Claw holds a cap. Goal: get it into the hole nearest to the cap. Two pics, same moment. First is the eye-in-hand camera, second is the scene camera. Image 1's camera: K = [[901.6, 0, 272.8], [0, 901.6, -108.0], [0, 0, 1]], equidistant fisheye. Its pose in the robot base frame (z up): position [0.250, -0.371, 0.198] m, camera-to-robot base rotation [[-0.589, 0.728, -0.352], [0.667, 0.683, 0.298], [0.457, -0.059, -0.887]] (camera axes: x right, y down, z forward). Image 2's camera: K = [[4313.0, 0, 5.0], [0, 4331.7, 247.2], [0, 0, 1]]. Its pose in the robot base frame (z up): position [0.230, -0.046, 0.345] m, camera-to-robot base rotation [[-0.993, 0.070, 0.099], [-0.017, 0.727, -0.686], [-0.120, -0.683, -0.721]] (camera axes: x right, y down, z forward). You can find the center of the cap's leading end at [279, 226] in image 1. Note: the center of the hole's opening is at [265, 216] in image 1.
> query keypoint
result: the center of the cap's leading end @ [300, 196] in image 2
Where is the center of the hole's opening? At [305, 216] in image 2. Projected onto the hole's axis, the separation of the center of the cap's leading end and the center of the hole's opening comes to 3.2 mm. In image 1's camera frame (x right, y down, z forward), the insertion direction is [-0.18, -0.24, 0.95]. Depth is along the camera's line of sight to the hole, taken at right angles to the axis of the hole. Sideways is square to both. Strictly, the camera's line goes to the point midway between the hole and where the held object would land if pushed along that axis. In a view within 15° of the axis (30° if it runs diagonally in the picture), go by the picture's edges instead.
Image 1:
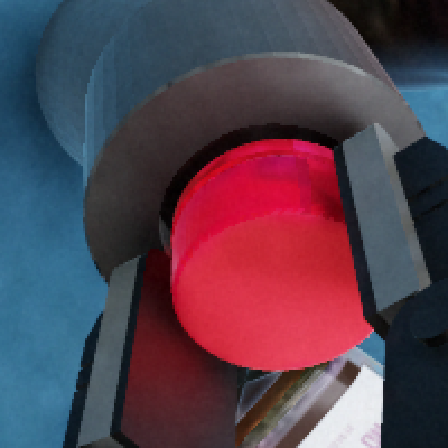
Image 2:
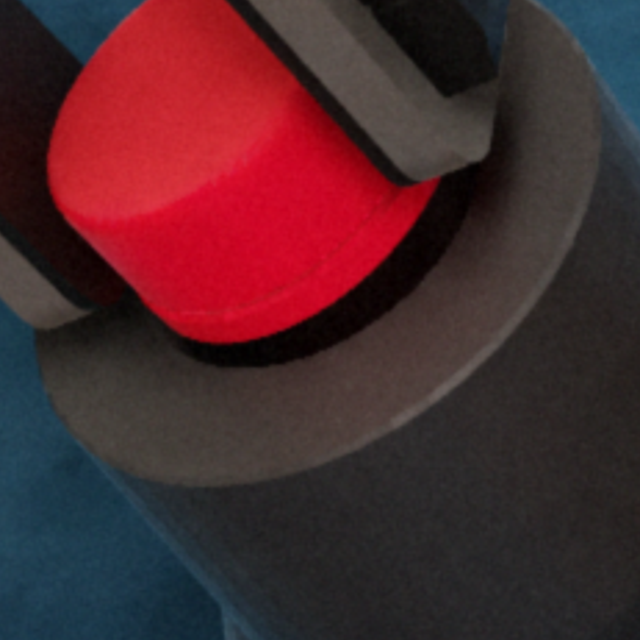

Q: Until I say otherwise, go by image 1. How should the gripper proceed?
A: Tilt the cap's rear end 8° right, pivoting on its leading end. Move the cap 2 mm left. Then slide it straight in.
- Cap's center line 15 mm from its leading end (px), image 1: [285, 292]
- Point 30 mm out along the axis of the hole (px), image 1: [307, 348]
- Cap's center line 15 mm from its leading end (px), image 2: [197, 86]
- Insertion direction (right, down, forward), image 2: [0.51, 0.60, 0.62]
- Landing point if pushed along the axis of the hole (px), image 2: [318, 219]
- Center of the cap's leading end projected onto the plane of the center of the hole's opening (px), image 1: [275, 214]
